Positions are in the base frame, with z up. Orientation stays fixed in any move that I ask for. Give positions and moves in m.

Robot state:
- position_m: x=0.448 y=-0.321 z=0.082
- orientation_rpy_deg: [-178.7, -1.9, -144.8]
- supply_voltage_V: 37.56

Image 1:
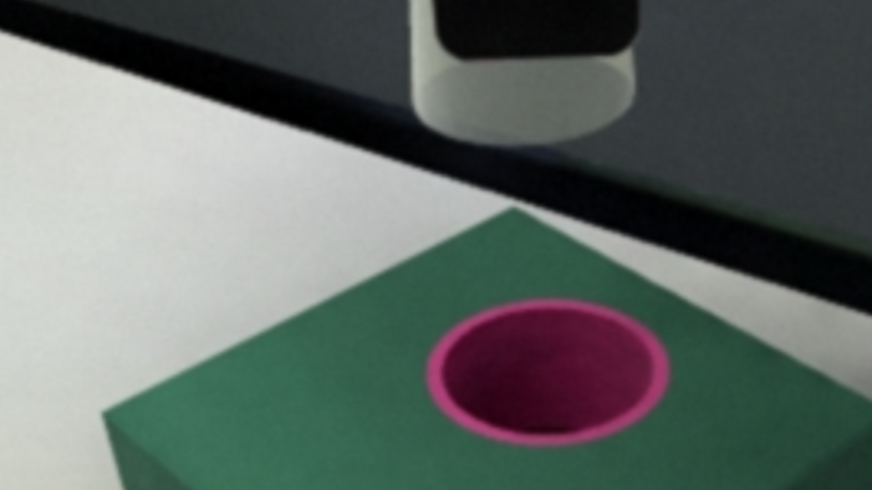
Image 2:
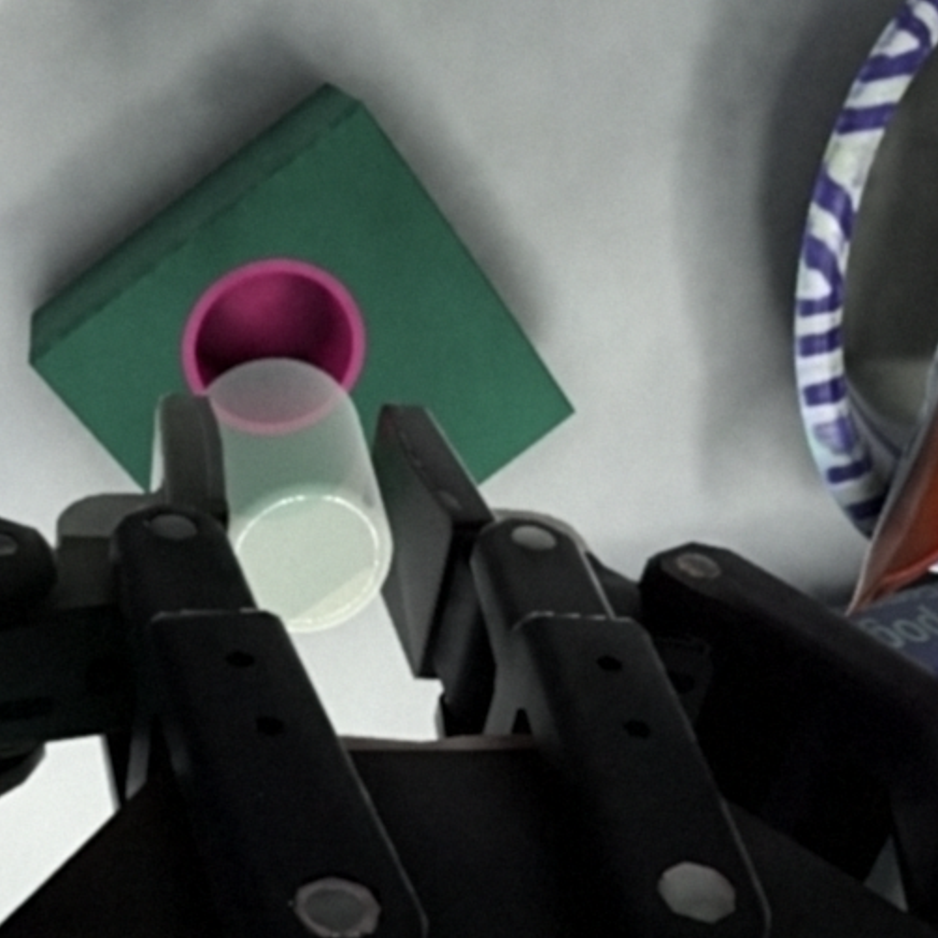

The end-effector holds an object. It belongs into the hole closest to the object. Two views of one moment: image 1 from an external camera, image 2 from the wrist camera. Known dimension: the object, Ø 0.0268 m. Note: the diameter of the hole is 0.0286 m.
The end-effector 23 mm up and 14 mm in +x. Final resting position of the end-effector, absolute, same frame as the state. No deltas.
x=0.462 y=-0.321 z=0.105
